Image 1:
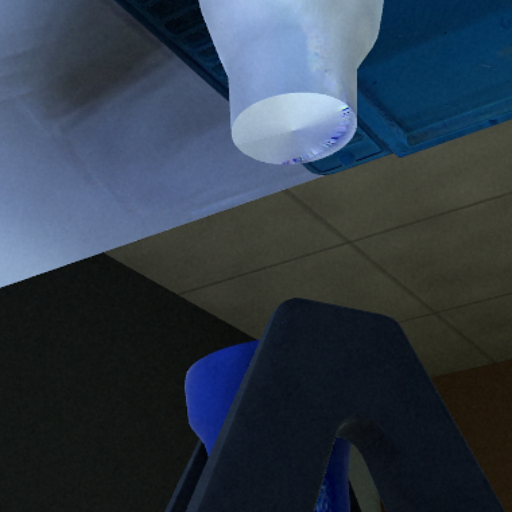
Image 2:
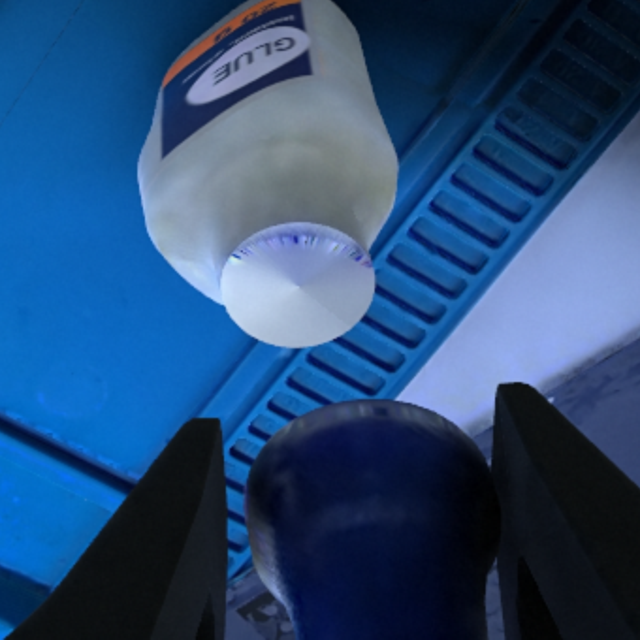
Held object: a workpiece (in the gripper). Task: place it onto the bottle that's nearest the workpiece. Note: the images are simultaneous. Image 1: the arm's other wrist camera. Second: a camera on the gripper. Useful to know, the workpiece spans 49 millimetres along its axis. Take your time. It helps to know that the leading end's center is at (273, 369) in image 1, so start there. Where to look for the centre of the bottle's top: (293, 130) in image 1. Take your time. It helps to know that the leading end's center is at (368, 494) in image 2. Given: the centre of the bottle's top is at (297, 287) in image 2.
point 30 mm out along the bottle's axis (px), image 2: (312, 457)
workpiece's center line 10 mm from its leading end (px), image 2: (379, 569)
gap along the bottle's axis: 32.7 mm
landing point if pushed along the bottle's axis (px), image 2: (339, 304)
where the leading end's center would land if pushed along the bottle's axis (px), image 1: (262, 146)
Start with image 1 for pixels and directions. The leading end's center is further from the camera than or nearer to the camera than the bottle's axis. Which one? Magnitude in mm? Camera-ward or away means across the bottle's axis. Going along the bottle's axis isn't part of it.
3.4 mm further
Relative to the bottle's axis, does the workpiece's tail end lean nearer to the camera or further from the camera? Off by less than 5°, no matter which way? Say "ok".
ok
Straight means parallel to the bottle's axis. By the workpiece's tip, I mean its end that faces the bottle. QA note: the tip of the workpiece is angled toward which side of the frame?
Left
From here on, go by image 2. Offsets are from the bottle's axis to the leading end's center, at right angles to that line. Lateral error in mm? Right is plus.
4.7 mm
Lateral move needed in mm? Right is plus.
-4.7 mm
